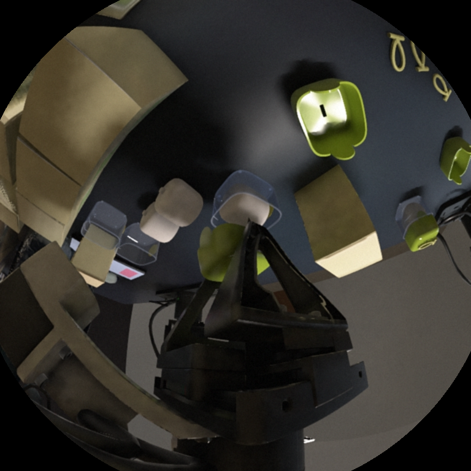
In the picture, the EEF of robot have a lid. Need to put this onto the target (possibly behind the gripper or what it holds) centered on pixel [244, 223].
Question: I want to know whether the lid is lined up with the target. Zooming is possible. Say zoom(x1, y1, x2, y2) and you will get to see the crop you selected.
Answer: zoom(170, 160, 280, 270)
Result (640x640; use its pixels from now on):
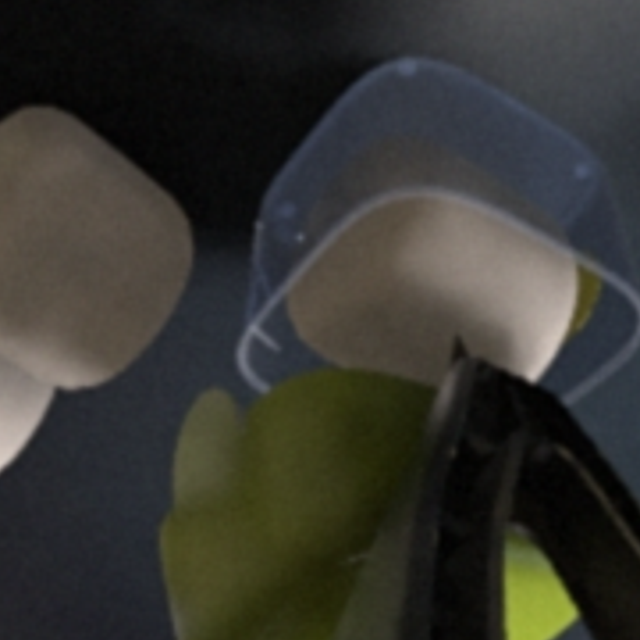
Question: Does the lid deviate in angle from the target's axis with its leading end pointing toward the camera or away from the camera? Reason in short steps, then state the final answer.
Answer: If it were straight, the lid would be seen about 55° from end-on
It's seen about 53° from end-on
Its rear end leans 55 - 53 = 2° toward the camera, so its leading end points away from the camera
So: Away
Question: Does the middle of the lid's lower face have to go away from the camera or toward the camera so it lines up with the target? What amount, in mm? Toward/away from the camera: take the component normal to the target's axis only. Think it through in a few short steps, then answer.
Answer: Leading end at [351, 442], target at [434, 370]
Gap along the axis ≈ 7.4 mm
Pushed straight on, it lands at [351, 396]
Its miss has a component of 26.0 px away from the camera
Scale that way ≈ 4.64 px/mm
Offset = 26.0 / 4.64 = 5.6 mm
So: Toward, 5.6 mm
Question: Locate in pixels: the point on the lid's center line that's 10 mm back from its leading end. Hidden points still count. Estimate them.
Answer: [366, 504]
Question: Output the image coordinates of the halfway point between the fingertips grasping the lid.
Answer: [380, 527]
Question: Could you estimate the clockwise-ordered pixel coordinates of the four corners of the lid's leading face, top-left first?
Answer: [211, 378], [500, 458], [463, 493], [179, 423]
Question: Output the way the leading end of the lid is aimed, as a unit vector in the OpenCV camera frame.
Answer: [-0.20, -0.77, 0.60]
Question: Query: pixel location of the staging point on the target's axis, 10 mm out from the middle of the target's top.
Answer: [437, 433]
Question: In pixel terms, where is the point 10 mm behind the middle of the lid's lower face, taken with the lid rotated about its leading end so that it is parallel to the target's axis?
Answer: [349, 508]
